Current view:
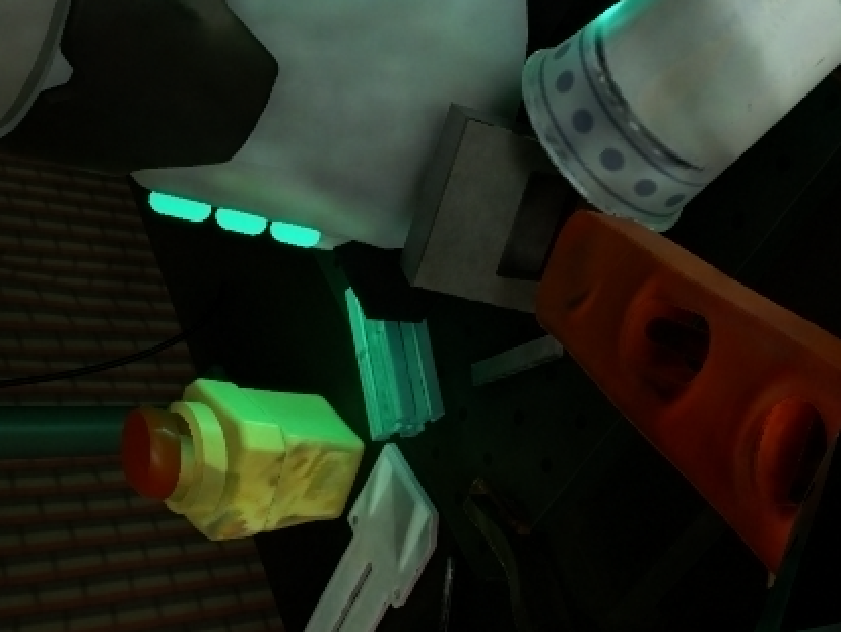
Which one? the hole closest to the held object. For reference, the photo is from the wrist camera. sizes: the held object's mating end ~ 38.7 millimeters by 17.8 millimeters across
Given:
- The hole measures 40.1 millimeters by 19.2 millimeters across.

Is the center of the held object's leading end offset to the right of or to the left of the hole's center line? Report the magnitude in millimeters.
left, 0.1 mm
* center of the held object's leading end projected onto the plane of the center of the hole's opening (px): (540, 227)
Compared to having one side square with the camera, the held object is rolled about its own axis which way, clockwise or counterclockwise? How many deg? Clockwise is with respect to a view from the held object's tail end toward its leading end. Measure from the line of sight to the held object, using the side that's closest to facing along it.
counterclockwise, 20°
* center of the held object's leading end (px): (574, 262)
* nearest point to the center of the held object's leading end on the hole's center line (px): (574, 262)
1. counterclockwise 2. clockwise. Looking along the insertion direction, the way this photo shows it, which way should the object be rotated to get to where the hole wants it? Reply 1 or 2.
1
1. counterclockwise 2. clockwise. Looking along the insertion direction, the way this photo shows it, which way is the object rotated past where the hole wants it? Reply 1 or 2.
2
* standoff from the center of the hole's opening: 37.6 mm
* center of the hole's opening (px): (540, 228)
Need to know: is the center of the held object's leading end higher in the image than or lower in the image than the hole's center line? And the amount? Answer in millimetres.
higher, 0.1 mm
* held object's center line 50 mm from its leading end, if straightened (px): (633, 321)
